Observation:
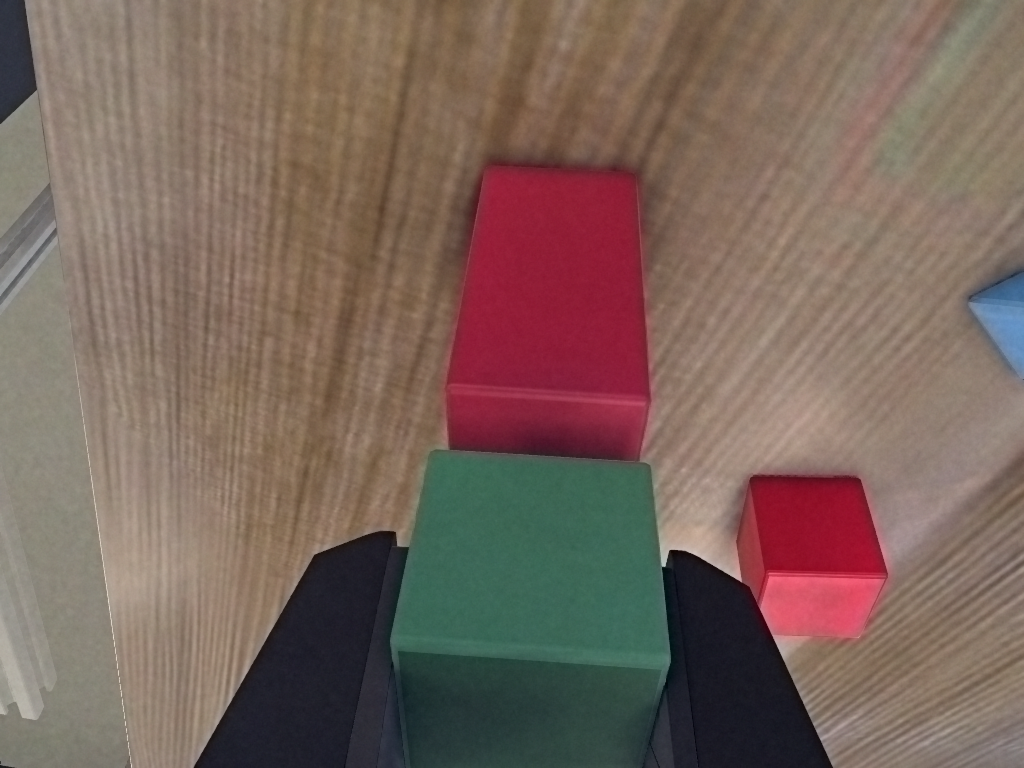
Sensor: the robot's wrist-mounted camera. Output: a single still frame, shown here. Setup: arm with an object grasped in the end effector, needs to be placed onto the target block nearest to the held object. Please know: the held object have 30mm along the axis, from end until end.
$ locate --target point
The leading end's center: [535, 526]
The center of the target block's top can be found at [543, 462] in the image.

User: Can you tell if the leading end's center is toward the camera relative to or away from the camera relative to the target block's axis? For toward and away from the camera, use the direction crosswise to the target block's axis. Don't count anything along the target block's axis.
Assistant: away

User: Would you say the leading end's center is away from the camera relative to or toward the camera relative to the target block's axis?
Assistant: away

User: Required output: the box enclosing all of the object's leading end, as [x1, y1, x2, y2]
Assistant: [428, 444, 652, 597]

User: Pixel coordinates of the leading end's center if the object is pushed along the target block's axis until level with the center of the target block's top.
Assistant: [539, 465]

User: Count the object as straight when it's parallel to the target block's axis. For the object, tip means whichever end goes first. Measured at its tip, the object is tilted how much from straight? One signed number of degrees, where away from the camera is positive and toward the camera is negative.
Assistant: +6.4°

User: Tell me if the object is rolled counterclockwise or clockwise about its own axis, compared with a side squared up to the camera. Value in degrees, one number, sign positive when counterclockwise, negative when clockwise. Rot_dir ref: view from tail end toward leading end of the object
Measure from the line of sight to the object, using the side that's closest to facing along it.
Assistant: -0.4

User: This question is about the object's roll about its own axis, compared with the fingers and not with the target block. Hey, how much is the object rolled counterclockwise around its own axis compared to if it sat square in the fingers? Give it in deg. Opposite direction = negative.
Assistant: +0.5

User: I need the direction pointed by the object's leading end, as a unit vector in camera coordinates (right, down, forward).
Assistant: [0.06, -0.62, 0.78]
